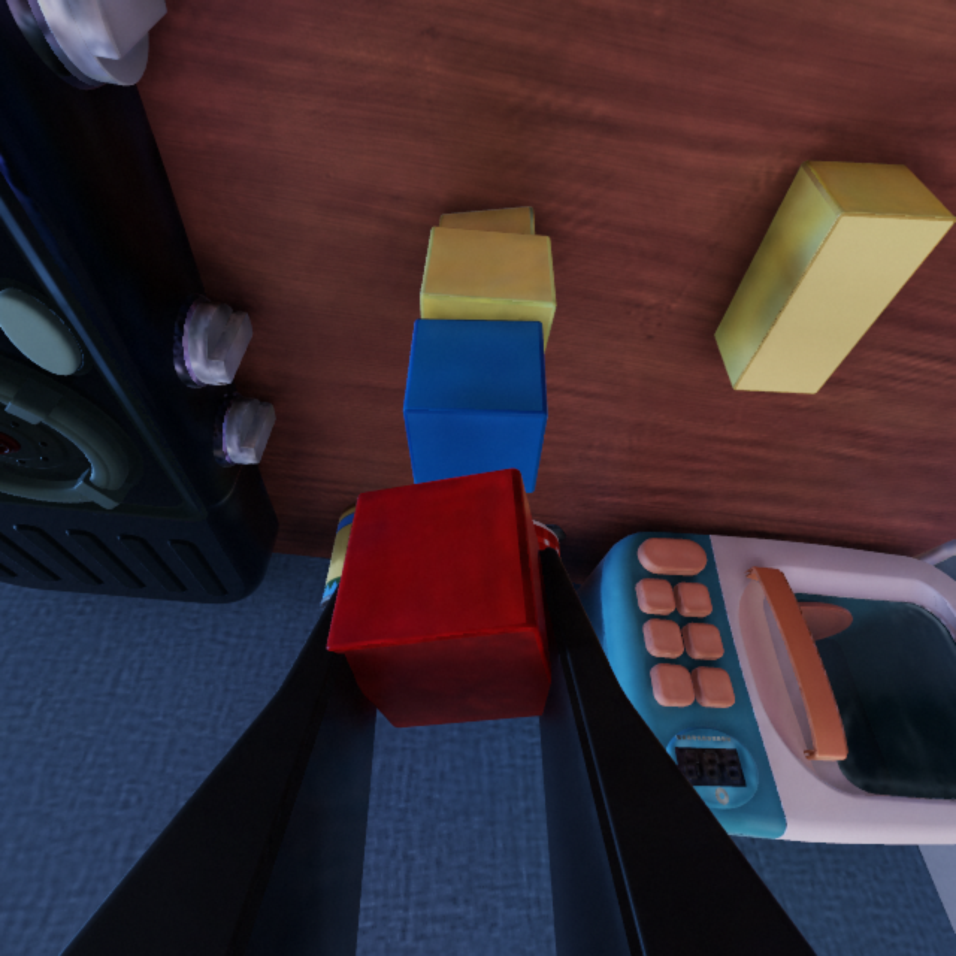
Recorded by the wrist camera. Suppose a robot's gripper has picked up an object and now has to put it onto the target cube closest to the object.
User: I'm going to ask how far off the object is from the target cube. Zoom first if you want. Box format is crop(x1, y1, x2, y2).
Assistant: crop(280, 250, 790, 760)
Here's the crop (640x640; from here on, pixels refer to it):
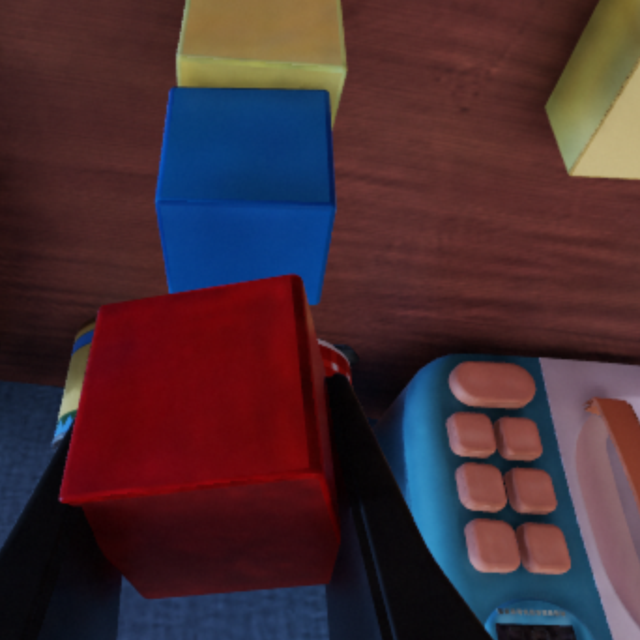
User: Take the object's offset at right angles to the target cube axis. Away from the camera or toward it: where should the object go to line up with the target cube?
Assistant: Away from it
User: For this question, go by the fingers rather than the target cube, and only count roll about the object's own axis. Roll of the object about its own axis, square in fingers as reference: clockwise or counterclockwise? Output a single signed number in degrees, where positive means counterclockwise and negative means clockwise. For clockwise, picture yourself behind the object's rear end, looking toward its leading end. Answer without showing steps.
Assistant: 12.7
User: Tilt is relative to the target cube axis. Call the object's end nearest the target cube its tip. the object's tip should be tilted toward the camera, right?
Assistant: yes
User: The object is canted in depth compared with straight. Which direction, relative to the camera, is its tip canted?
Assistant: Away from the camera
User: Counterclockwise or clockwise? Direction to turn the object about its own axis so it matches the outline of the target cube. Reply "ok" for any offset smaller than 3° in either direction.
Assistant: clockwise
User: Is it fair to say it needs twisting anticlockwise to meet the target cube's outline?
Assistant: No
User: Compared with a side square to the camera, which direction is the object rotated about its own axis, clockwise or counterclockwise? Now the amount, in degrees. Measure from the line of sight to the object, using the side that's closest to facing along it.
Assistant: counterclockwise, 15.7°
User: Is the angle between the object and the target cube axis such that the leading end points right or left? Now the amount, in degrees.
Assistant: left, 1.7°
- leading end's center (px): (222, 354)
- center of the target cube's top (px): (244, 259)
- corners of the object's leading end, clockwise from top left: (94, 303), (302, 269), (332, 398), (162, 420)
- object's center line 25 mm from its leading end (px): (217, 512)
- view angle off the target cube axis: 52.7°
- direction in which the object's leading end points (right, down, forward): [0.00, -0.71, 0.71]
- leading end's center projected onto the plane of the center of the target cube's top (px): (229, 247)
